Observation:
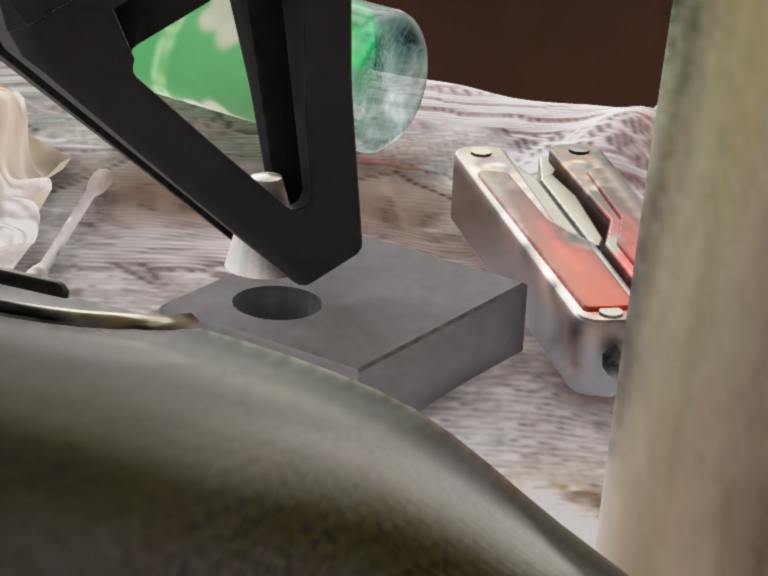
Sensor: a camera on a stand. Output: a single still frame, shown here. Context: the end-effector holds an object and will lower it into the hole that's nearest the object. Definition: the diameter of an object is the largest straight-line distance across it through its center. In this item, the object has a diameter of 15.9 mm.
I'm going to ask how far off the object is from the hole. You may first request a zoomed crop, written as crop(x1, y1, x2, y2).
crop(150, 130, 380, 360)
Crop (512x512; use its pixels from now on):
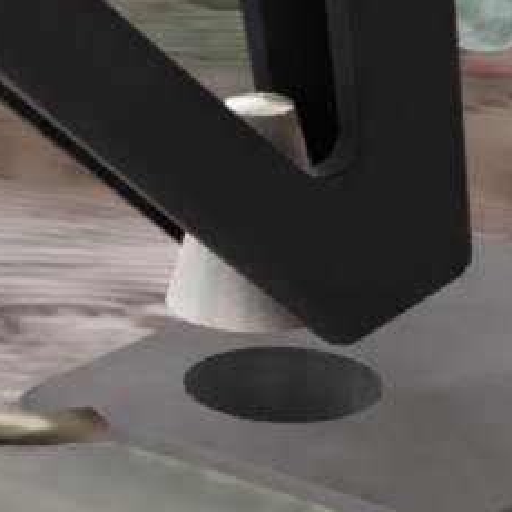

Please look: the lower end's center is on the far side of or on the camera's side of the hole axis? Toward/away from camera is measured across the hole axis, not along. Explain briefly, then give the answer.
Lower end at x=257, y=302, hole at x=283, y=384
Gap along the axis ≈ 8.4 mm
Pushed straight in, it lands at x=254, y=391
Its miss has a component of 7.8 px towards the camera
Scale that way ≈ 4.31 px/mm
Offset = 7.8 / 4.31 = 1.8 mm
So: camera's side

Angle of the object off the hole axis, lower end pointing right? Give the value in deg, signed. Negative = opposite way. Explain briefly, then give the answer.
Lower end at x=257, y=302
10 mm back along its center line: x=257, y=195
If it were straight, that would be at x=261, y=194
The difference has a component of 3.7 px left
At about 11.56 px/mm, that's 3.7 / 11.56 = 0.3 mm
Its top leans asin(0.3 / 10) = 2° that way, so its lower end points right
So: 2

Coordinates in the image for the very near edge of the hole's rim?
x=282, y=423

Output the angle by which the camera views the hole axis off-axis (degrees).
68

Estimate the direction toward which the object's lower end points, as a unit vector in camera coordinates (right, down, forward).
[-0.02, 0.93, 0.38]

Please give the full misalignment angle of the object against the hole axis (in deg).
2
